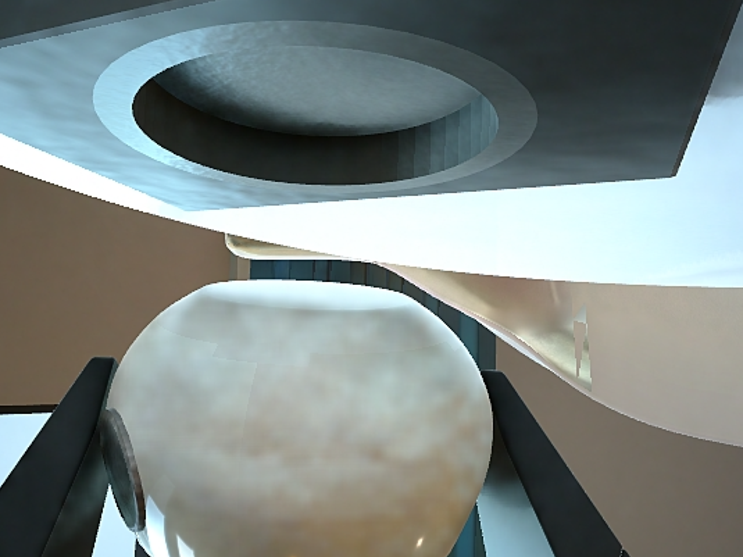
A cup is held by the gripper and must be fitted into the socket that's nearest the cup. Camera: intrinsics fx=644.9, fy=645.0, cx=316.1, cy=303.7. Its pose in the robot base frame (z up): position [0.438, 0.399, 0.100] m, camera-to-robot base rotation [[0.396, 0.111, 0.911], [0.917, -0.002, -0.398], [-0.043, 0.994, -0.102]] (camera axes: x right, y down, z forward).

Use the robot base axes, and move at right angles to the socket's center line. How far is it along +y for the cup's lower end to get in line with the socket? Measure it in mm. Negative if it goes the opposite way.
0.2

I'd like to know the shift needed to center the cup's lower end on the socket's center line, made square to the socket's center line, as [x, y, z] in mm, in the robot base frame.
[0.2, 0.2, 0.0]

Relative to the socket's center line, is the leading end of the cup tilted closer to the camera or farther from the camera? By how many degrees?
14° closer

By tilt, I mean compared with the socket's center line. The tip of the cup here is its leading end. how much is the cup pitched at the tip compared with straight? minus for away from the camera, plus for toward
+14°

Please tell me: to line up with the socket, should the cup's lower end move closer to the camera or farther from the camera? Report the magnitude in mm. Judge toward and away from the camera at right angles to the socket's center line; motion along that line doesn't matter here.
0.0 mm

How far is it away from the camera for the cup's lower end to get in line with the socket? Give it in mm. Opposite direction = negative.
0.0

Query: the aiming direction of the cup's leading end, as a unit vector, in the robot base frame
[-0.22, 0.11, -0.97]
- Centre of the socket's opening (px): (315, 134)
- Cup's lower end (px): (306, 292)
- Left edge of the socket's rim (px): (137, 125)
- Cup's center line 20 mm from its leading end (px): (301, 403)
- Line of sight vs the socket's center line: 69°
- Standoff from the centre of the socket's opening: 28.4 mm
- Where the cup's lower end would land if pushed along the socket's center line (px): (313, 134)
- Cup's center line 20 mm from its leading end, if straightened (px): (301, 408)
